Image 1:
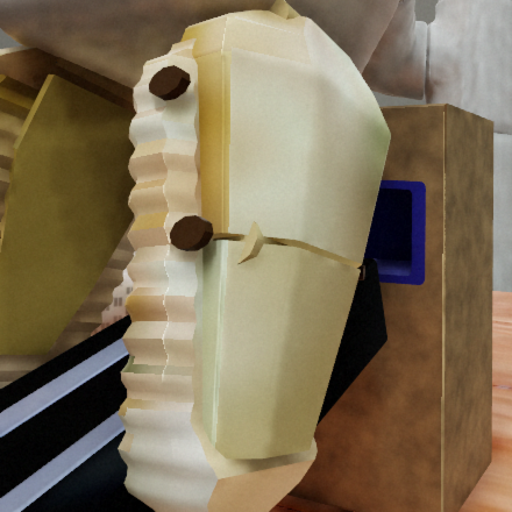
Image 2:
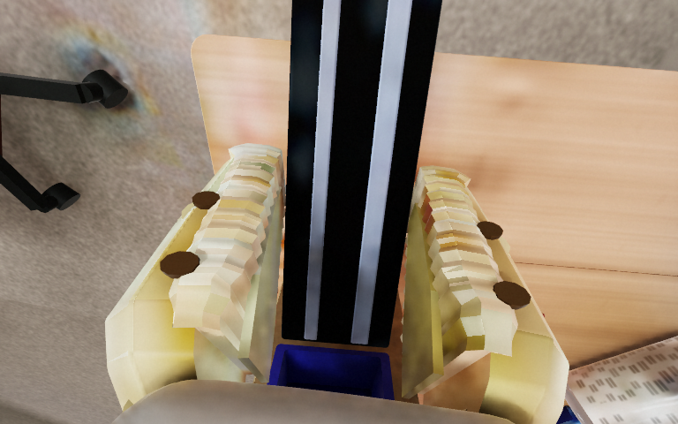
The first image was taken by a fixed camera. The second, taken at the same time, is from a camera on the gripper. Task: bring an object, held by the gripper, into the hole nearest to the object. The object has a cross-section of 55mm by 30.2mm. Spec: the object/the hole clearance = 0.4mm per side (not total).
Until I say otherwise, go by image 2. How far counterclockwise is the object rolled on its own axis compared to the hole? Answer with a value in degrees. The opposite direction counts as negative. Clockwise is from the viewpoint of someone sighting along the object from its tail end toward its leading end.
0
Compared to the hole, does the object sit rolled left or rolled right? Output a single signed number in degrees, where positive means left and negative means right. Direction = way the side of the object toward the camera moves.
0
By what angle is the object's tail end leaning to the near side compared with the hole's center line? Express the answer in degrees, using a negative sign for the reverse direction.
-17
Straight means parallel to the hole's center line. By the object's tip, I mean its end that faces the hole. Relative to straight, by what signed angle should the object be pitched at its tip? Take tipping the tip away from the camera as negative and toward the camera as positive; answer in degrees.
-17°
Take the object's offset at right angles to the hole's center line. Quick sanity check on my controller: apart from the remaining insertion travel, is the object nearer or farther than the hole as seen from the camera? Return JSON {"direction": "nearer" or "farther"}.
{"direction": "farther"}
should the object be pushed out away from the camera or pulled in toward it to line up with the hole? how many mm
pulled in toward the camera, 20 mm
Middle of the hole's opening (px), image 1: (343, 229)
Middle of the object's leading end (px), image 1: (312, 292)
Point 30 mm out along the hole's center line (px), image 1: (293, 235)
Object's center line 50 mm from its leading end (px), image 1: (203, 382)
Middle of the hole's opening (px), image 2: (330, 381)
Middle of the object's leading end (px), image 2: (335, 325)
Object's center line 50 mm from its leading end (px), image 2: (343, 241)
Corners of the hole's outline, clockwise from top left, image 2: (284, 349), (380, 357), (386, 420), (271, 411)
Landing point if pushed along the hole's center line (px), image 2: (333, 345)
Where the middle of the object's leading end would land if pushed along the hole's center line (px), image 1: (342, 284)
